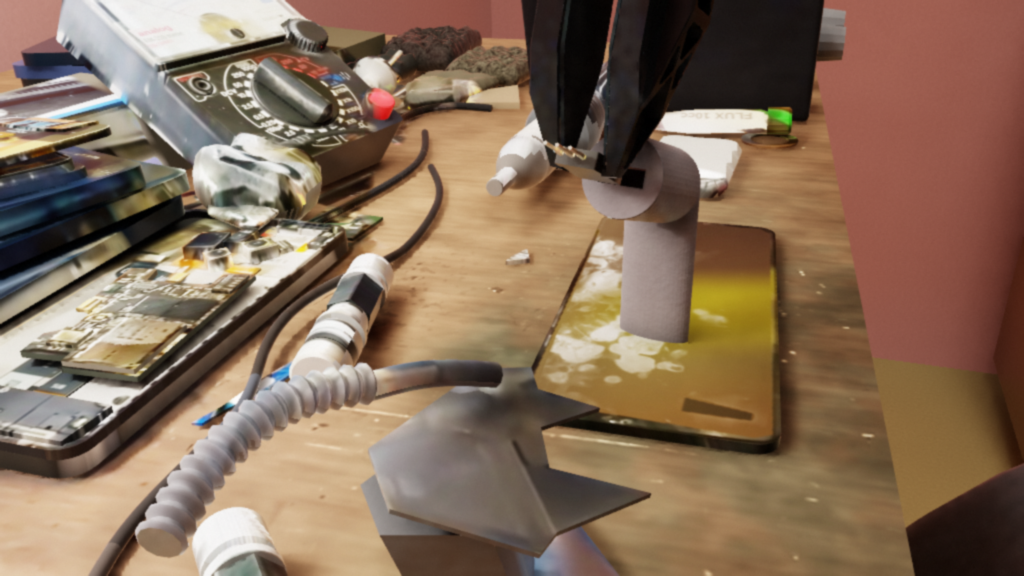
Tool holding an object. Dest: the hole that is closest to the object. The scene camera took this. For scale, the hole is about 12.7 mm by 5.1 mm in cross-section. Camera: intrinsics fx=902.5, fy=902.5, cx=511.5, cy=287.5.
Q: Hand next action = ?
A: Tilt the object's tail end 9 deg down in the image, pivoting on its leading end. Shift the object 4 mm closer to the camera. Then slide it straight in.
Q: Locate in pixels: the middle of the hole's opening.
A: (621, 175)
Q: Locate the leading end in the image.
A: (601, 173)
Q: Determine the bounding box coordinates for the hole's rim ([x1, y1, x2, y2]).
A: [597, 162, 645, 188]
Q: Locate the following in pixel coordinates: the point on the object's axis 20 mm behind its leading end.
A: (574, 155)
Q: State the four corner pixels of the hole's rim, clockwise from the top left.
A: (600, 162), (645, 169), (642, 188), (597, 181)
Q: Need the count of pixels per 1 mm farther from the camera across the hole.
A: 3.6
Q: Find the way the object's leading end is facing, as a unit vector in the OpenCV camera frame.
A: [0.41, 0.10, 0.90]
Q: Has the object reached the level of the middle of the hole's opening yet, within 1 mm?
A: no
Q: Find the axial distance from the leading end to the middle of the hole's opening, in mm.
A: 5
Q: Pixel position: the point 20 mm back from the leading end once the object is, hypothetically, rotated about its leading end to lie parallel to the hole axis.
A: (571, 167)
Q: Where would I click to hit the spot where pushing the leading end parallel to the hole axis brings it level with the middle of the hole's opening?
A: (608, 174)
